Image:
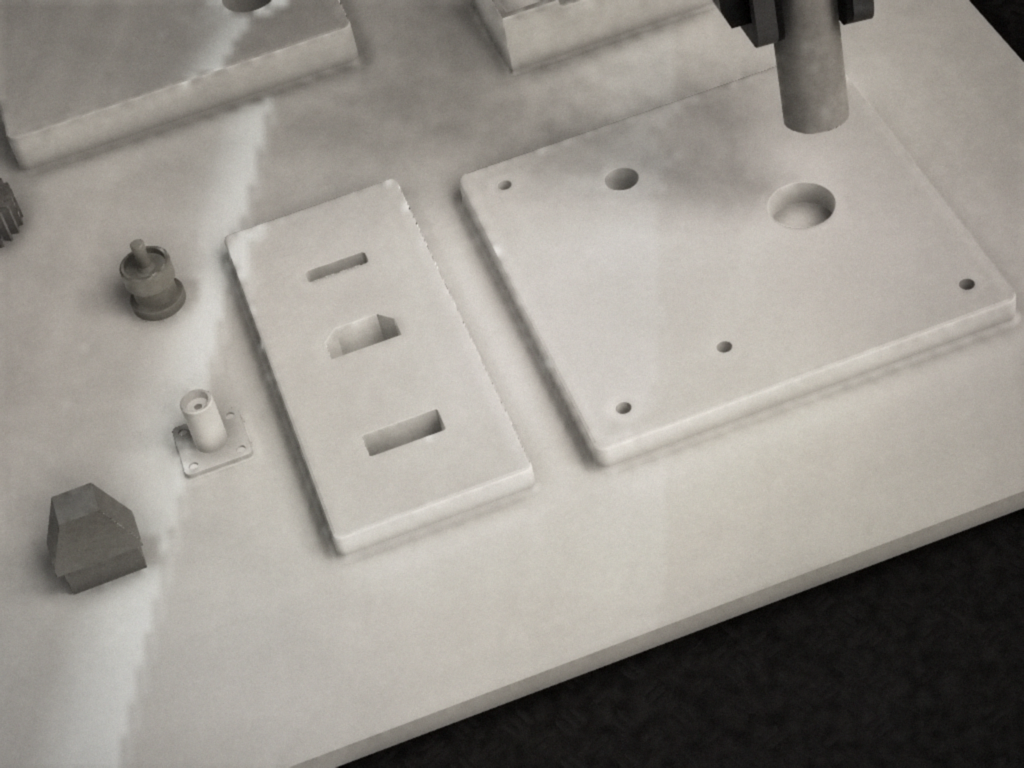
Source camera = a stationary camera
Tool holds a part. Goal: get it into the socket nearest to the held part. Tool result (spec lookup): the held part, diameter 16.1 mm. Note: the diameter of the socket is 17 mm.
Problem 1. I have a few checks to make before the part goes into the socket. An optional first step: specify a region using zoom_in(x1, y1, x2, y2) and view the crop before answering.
zoom_in(674, 0, 1024, 350)
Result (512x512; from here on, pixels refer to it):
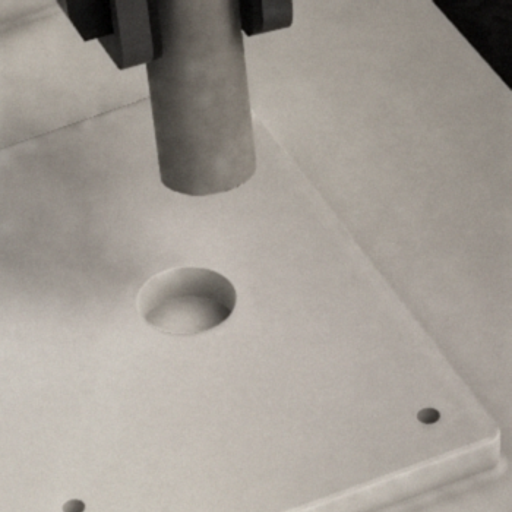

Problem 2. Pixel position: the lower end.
(208, 173)

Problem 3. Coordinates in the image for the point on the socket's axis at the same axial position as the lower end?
(176, 166)

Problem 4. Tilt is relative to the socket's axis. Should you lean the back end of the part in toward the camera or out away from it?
toward

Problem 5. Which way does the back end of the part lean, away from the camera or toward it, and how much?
Away from the camera, 12.8 degrees.

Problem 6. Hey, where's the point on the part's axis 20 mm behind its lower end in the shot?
(196, 66)

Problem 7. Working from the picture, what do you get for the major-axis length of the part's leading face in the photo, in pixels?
96

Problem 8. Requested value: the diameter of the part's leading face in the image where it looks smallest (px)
44

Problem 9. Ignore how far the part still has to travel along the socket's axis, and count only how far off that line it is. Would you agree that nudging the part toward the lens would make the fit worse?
Yes

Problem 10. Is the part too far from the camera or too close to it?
Too close to the camera, by 3 mm.

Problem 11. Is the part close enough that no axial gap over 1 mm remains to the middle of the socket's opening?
no

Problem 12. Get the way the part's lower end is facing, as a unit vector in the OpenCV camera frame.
[0.19, 0.82, 0.55]

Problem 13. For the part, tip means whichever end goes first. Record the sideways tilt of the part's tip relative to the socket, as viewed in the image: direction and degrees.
Right, 2.8°

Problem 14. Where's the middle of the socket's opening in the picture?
(186, 299)

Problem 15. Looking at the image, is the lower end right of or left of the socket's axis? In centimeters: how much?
0.5 cm right

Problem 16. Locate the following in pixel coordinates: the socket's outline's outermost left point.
(136, 303)

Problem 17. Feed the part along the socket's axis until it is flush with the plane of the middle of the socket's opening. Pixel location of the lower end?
(216, 307)

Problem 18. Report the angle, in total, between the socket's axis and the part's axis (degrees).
13.1
